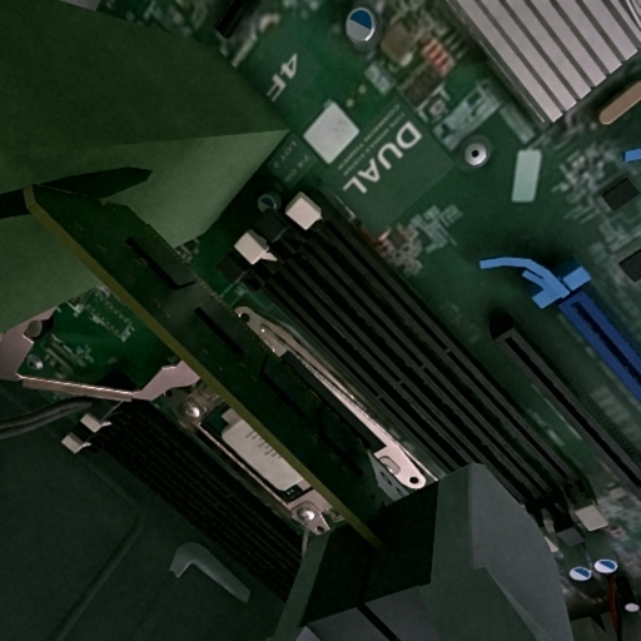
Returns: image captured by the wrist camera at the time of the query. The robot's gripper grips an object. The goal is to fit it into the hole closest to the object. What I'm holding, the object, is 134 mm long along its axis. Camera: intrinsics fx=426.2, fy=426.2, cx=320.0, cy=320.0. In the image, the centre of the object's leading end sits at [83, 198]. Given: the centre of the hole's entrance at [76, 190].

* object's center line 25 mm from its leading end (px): [212, 328]
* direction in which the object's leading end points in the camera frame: [-0.67, -0.72, -0.16]
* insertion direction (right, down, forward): [-0.69, -0.71, -0.14]
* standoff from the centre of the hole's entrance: 2.4 mm
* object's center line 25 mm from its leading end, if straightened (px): [214, 326]
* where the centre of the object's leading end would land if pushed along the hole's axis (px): [69, 185]
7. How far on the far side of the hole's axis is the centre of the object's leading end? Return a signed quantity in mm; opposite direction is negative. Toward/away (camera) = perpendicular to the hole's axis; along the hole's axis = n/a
-2.5
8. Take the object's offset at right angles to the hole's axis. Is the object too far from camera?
No
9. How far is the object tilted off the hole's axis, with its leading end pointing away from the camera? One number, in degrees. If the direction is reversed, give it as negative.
-1
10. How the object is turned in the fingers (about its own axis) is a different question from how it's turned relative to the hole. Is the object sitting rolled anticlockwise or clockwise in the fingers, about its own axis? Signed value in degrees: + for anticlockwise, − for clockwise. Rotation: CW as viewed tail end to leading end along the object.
-24
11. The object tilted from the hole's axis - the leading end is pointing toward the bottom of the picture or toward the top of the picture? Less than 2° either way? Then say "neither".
neither
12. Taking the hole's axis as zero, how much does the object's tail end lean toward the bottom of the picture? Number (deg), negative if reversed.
+1
